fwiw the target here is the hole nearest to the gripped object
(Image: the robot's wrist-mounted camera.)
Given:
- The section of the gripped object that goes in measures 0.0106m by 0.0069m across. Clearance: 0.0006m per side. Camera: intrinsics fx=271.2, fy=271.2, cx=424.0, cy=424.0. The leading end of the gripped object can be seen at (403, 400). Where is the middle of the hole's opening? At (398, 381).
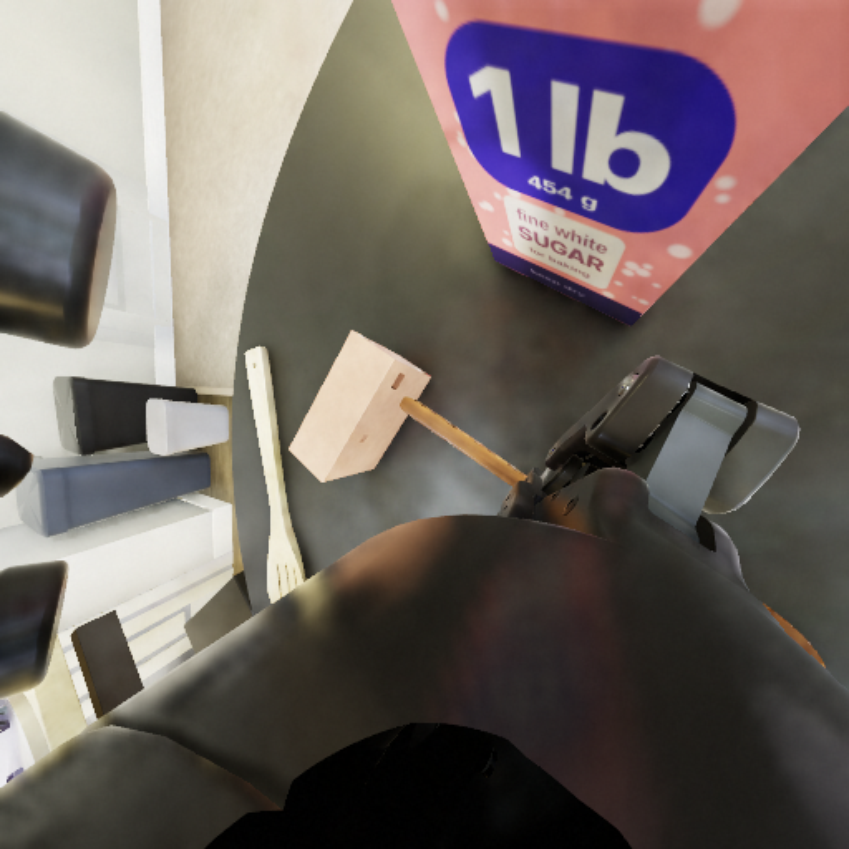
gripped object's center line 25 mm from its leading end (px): (434, 422)
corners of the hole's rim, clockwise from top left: (399, 372), (405, 374), (396, 389), (390, 388)
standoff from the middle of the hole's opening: 9.8 mm
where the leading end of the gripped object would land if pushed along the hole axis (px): (392, 392)

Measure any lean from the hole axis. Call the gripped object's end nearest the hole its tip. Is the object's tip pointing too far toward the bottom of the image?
Yes

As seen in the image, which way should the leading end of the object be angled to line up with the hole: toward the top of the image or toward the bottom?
top

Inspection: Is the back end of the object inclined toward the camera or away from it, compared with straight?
The back end is inclined 4° away from the camera.

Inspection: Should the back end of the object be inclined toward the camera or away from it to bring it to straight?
The back end should be inclined 4° toward the camera.

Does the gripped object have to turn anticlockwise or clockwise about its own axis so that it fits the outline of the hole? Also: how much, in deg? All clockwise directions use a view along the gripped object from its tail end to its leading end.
Unclear from this view: probably between 13° clockwise and 34° anticlockwise. I'd look again from closer, or from another side.

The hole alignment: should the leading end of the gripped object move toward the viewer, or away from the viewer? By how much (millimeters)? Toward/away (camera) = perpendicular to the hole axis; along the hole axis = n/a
Hard to tell from this view: somewhere between 7.0 mm toward and 3.0 mm away. I'd look again from closer, or from another side.

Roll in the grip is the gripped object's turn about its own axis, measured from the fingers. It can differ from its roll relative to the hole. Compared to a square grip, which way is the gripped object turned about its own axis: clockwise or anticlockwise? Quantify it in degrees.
Hard to tell from this view: probably between 37° clockwise and 11° anticlockwise. A closer look or another angle would help.
